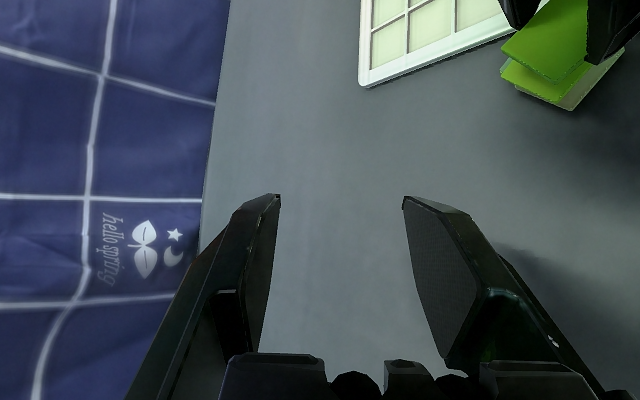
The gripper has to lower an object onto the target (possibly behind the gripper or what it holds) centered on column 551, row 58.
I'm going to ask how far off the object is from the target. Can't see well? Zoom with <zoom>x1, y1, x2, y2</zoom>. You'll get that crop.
<zoom>440, 0, 640, 200</zoom>
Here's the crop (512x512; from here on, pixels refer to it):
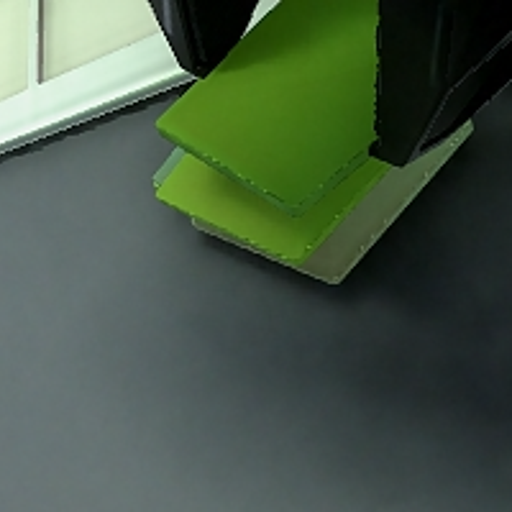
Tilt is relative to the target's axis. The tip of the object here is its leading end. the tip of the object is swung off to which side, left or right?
left
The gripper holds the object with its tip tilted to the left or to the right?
The tip is tilted to the left.
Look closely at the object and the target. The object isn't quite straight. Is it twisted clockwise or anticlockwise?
clockwise
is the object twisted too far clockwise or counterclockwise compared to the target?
clockwise
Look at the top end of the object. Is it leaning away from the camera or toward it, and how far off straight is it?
Away from the camera, 5 degrees
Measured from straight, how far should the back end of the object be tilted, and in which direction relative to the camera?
5°, toward the camera
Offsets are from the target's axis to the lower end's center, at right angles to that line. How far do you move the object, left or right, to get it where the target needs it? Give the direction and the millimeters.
5 mm left
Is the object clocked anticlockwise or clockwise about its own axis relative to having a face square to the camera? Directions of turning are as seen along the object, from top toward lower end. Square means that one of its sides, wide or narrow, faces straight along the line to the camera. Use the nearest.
Anticlockwise
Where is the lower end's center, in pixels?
[309, 96]
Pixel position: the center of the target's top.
[284, 148]
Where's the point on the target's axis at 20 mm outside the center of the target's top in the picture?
[250, 94]
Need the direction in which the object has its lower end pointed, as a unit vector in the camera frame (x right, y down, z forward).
[0.67, 0.21, 0.71]
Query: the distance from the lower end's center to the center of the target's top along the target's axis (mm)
13 mm
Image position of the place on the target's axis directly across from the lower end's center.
[263, 114]
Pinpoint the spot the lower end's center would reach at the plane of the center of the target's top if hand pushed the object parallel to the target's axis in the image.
[328, 133]
